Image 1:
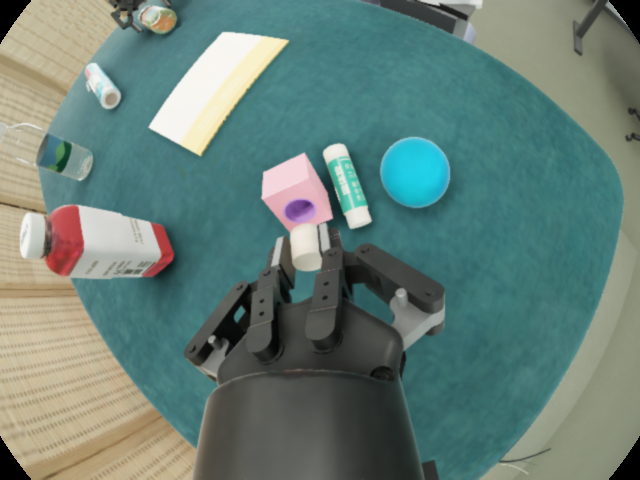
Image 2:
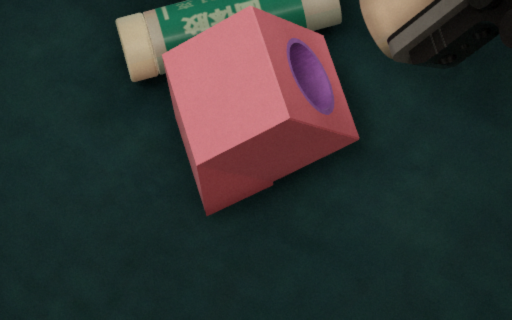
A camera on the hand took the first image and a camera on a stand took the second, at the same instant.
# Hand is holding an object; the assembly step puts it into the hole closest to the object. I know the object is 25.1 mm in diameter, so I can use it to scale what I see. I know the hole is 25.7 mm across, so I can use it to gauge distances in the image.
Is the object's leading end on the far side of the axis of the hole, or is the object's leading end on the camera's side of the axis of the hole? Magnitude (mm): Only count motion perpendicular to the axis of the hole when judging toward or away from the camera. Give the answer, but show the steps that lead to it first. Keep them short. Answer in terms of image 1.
Image 1: leading end at (306, 234), hole at (299, 211)
Image 2: leading end at (378, 25), hole at (310, 76)
Let g be the gap along the axis, d the offset away from image 1's camera, and s the offset to the right in image 1
s ≈ 3.1 mm
In image 1 it looks 18.2 mm out along the axis: 0.69 g + 0.73 d - 0.01 s = 18.2
In image 2 it looks 28.0 mm out along the axis: 0.93 g + 0.27 d + 0.25 s = 28.0
Solving: g = 30.4 mm, d = -3.7 mm
Final answer: 3.7 mm to the camera's side

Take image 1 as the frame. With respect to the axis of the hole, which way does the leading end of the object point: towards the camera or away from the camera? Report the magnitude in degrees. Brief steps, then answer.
If it were straight, the object would be seen about 49° from end-on
It's seen about 51° from end-on
Its rear end leans 51 - 49 = 2° away from the camera, so its leading end points towards the camera
Final answer: 2° towards
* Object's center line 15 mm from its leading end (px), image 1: (308, 250)
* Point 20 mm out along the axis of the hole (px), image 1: (301, 228)
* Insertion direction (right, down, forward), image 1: [-0.13, -0.76, 0.64]
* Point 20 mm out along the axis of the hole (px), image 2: (359, 51)
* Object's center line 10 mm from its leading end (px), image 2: (404, 12)
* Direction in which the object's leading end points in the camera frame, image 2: [-0.83, 0.39, 0.40]
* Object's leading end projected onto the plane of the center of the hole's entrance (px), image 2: (304, 64)
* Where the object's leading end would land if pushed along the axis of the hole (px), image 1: (303, 207)
